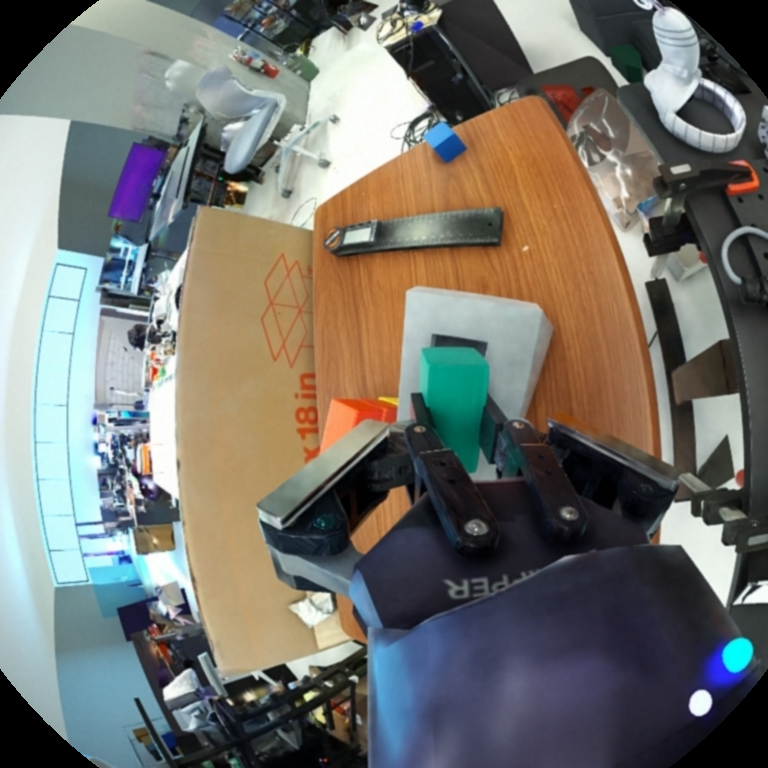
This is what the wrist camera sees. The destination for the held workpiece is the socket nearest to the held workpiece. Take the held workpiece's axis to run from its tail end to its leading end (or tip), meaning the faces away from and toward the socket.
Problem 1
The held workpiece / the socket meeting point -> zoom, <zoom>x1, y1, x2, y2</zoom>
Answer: <zoom>360, 280, 550, 470</zoom>
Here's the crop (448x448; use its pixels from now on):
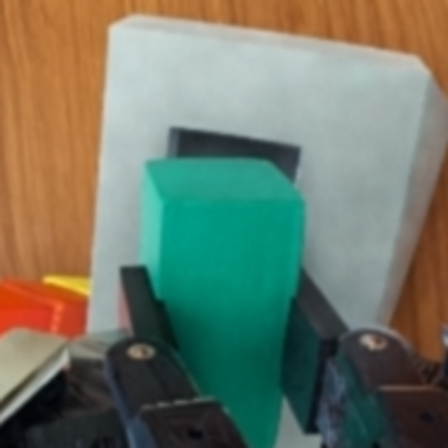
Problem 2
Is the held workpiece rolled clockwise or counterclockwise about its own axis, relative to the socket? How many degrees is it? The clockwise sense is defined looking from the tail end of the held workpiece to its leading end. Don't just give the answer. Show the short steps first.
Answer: Across its leading end, its midline runs from (137, 282) to (258, 280)
Matched to the socket, that would run from (137, 278) to (257, 284)
So it's rolled about 4° counterclockwise
=> counterclockwise, 4°
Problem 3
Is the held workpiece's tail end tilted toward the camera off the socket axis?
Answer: yes
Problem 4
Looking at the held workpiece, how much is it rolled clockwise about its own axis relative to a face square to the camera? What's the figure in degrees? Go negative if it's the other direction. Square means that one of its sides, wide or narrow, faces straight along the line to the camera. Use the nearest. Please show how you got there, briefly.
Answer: Across its leading end, its midline runs from (137, 282) to (258, 280)
Square to the camera, that would run from (141, 305) to (255, 257)
So it's rolled about 24° clockwise
=> 24
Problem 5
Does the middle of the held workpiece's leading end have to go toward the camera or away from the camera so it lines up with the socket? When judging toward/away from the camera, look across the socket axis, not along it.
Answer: toward
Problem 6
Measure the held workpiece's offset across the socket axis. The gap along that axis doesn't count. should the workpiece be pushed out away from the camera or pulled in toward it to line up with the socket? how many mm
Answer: pulled in toward the camera, 1.6 mm
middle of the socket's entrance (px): (217, 258)
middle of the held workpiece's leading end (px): (198, 281)
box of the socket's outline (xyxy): [141, 125, 303, 377]
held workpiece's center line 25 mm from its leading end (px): (219, 331)
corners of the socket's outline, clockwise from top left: (167, 125), (303, 146), (259, 377), (141, 353)
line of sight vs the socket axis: 25°
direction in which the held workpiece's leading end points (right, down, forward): [-0.01, -0.37, 0.93]
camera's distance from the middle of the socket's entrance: 19.2 cm
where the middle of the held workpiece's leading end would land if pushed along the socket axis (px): (206, 260)
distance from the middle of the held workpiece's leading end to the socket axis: 3.0 mm
